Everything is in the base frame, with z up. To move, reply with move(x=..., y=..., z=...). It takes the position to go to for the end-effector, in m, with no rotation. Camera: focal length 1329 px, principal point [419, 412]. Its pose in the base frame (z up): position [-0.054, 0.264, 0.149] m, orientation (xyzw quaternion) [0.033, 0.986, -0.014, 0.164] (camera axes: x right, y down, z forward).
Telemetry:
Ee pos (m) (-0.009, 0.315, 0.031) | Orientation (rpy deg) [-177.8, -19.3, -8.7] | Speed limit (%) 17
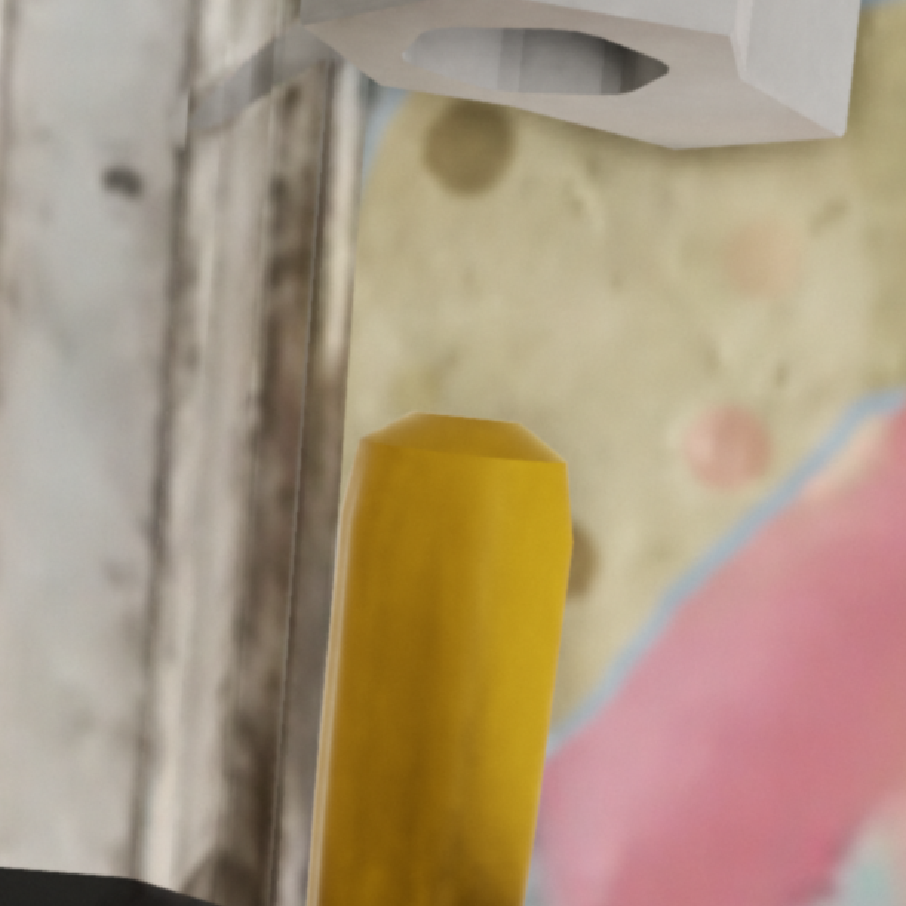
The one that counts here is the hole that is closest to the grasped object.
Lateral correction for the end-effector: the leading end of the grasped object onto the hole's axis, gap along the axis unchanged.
move(x=-0.012, y=0.316, z=0.034)
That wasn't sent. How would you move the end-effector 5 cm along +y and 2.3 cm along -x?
move(x=-0.032, y=0.365, z=0.031)
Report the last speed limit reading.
17%
